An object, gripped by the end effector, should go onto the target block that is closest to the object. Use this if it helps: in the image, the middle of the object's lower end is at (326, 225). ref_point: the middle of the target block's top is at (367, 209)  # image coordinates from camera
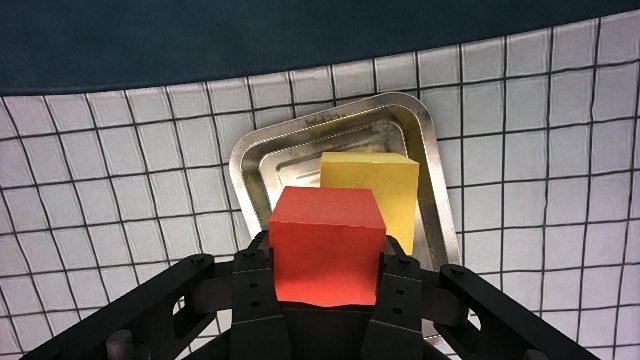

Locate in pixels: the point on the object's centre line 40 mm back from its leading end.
(325, 264)

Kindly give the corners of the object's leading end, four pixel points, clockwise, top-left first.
(284, 185), (371, 188), (365, 261), (285, 258)

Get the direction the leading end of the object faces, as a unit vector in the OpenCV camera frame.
[0.03, -0.31, 0.95]

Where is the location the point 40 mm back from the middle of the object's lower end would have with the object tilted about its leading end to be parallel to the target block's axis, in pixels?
(325, 255)

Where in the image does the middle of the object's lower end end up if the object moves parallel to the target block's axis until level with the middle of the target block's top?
(327, 209)

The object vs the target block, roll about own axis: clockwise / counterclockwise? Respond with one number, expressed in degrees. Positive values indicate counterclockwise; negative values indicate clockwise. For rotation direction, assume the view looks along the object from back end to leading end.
-1

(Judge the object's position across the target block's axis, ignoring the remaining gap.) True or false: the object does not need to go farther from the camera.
False

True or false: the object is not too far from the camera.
True

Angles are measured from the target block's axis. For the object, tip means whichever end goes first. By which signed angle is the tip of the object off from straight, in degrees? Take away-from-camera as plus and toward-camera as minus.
-6°

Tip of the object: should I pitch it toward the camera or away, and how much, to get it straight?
Away, 6°

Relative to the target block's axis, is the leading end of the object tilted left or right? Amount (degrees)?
Right, 1°

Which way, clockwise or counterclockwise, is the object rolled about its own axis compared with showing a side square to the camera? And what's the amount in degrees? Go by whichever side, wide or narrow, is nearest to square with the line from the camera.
Clockwise, 1°
